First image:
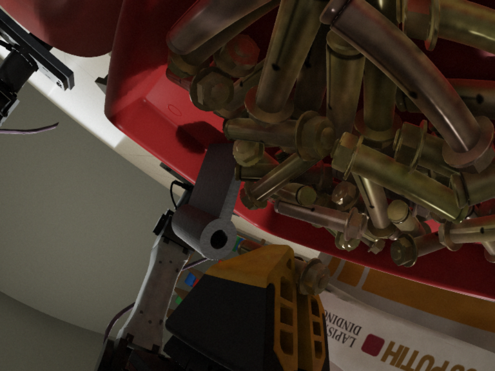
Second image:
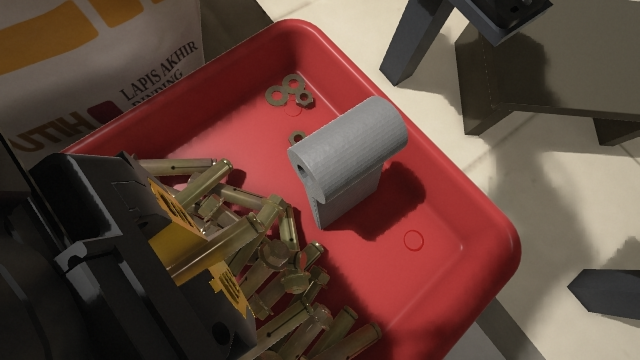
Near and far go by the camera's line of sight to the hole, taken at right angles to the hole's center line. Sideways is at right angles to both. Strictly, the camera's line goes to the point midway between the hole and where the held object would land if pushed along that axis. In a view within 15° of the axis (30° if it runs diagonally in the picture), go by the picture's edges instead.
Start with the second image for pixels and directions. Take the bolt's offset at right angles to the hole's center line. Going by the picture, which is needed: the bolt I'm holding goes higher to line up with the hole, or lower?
higher
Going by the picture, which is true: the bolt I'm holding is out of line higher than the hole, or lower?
lower
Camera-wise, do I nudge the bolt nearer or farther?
nearer
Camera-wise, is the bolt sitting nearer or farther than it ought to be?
farther
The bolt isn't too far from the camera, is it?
Yes, it is.
